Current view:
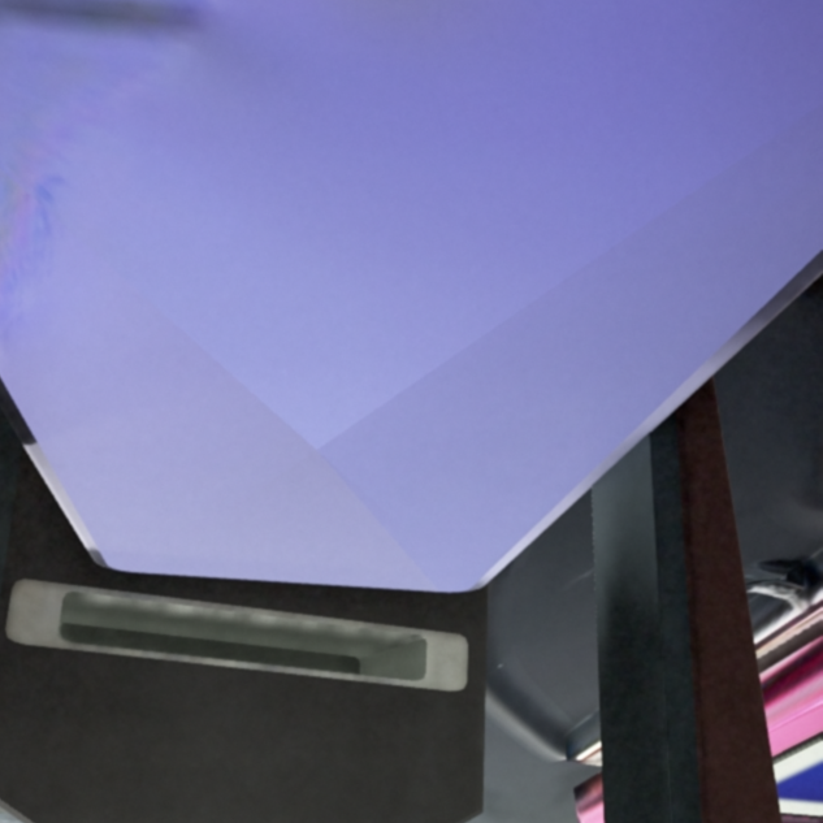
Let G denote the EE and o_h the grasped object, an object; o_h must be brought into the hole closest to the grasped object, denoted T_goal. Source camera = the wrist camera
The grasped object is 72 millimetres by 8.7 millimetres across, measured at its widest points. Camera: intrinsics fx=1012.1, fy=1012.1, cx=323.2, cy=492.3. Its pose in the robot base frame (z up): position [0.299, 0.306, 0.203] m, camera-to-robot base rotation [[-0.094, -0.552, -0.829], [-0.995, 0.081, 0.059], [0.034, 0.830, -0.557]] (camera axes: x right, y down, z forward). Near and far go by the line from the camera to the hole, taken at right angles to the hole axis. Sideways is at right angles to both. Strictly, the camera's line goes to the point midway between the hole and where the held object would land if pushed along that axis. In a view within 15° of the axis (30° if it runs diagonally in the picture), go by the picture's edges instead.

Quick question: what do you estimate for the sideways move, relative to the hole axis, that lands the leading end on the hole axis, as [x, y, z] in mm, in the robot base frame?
[-2.3, 5.4, 13.2]
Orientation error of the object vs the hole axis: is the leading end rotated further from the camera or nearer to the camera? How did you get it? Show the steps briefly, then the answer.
Leading end at [290, 562]
50 mm back along its center line: [305, 481]
If it were straight, that would be at [388, 494]
The difference has a component of 59.2 px nearer to the camera
At about 6.31 px/mm, that's 59.2 / 6.31 = 9.4 mm
Its tail end leans asin(9.4 / 50) = 11° that way, so its leading end points further from the camera
Answer: Further
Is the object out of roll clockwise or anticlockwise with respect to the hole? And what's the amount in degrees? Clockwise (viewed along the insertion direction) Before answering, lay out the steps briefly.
Across its leading end, its midline runs from [111, 550] to [466, 573]
Matched to the hole, that would run from [111, 547] to [466, 576]
So it's rolled about 1° anticlockwise
Answer: 1 deg anticlockwise
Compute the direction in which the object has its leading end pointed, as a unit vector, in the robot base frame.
[-0.95, 0.15, -0.29]
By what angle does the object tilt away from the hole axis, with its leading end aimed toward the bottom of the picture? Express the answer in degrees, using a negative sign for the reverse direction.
9
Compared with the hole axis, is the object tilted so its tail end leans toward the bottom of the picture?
No
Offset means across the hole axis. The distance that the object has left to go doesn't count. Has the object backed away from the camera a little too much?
Yes
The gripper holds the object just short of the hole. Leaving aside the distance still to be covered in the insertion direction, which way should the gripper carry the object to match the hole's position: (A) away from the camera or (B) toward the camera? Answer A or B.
B
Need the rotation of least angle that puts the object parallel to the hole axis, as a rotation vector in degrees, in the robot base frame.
[4, -2, -13]
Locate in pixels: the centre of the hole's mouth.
[253, 638]
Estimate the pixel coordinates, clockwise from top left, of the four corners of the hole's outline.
[64, 590], [427, 635], [425, 682], [56, 641]
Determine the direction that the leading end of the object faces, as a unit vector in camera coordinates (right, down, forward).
[-0.07, 0.30, 0.95]
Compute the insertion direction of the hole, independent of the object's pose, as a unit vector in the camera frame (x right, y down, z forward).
[-0.31, 0.26, 0.91]
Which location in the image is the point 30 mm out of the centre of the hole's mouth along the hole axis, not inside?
[297, 615]
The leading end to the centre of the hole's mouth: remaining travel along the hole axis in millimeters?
8.5 mm
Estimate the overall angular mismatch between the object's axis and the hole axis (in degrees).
14
